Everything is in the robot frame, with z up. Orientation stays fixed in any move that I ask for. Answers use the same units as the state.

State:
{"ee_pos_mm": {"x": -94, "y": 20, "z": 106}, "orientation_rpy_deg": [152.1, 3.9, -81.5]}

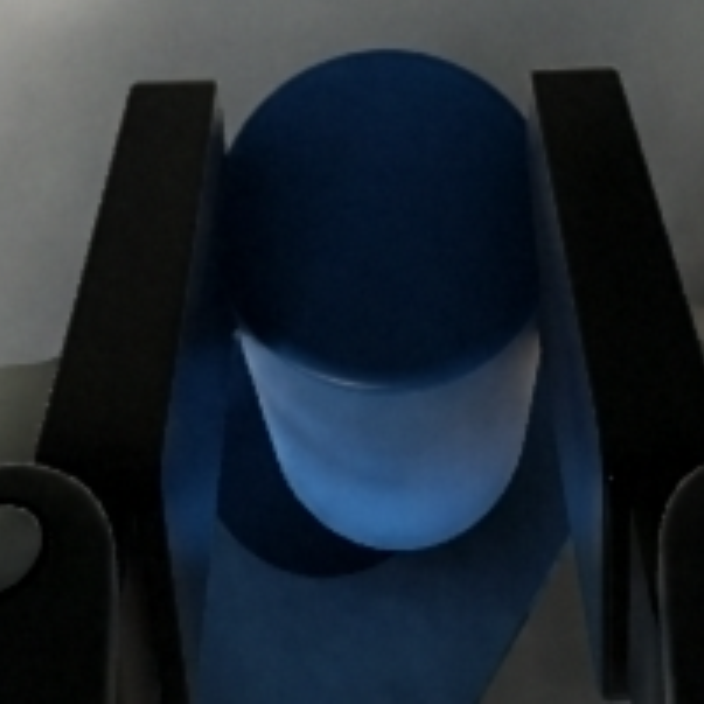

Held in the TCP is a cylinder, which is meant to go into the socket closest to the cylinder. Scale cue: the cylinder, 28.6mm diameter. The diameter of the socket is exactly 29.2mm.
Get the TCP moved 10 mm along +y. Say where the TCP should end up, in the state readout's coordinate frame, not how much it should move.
{"x": -94, "y": 30, "z": 106}
